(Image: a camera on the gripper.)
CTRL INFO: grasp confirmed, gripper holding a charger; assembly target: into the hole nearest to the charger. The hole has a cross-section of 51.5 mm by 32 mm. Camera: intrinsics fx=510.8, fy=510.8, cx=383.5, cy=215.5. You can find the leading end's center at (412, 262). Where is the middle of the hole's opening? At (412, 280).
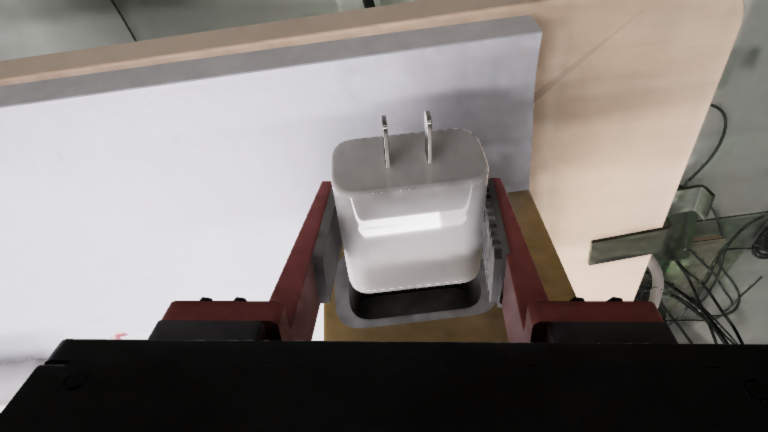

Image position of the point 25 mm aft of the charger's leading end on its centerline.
(409, 213)
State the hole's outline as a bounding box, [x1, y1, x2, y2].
[348, 246, 480, 319]
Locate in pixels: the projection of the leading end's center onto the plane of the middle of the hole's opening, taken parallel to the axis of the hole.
(413, 287)
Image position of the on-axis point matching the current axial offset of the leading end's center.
(411, 255)
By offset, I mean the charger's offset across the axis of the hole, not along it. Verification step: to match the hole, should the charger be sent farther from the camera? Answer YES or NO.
YES
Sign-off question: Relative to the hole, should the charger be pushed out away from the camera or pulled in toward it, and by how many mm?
Out away from the camera, 4 mm
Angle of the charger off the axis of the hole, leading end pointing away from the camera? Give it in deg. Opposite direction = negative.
0
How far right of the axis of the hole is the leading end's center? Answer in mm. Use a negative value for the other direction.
0
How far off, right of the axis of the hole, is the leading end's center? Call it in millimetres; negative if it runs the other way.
0
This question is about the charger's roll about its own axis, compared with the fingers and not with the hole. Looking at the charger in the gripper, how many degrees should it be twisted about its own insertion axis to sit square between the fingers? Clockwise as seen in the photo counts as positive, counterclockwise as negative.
8°
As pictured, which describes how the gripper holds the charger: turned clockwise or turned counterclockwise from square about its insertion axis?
It's held turned counterclockwise from square.
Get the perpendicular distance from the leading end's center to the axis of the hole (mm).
4 mm
